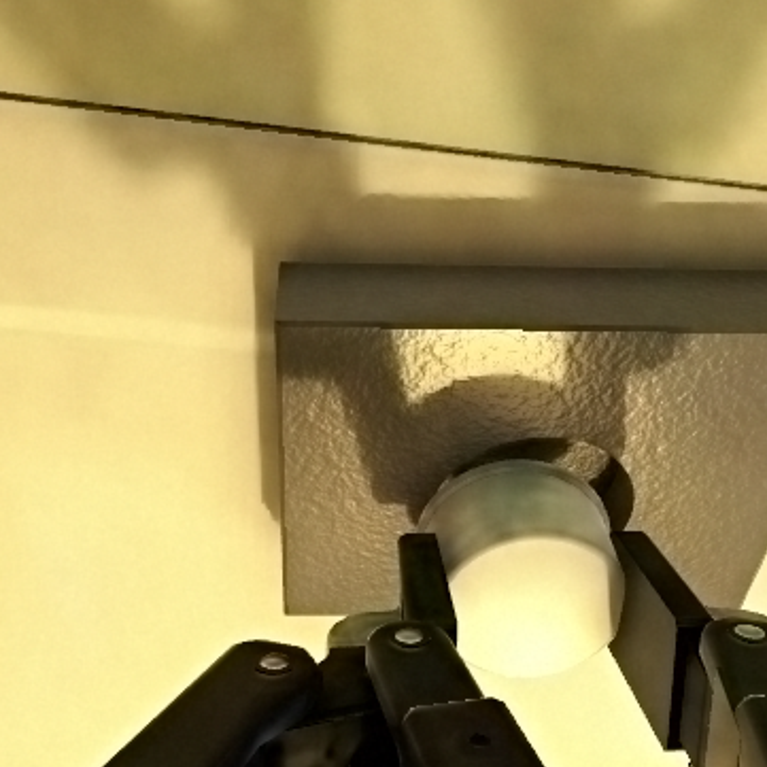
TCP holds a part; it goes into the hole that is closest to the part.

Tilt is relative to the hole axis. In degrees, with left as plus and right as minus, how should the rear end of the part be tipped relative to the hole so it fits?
+2°
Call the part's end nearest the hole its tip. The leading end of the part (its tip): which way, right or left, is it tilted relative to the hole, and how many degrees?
Left, 2°
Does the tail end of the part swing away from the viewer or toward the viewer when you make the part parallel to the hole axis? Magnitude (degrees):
10° away
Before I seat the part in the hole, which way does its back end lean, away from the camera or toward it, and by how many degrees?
Toward the camera, by 10 degrees.
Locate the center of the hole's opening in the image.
(532, 512)
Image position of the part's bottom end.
(511, 539)
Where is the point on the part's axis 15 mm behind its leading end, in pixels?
(524, 590)
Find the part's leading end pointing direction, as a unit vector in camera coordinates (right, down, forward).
[-0.01, -0.48, 0.87]
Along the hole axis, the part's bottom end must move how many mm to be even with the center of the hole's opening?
6 mm
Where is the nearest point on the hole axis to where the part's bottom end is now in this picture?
(537, 535)
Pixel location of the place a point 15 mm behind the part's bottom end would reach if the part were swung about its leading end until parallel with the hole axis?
(524, 600)
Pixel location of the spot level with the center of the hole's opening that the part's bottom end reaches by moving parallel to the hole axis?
(506, 516)
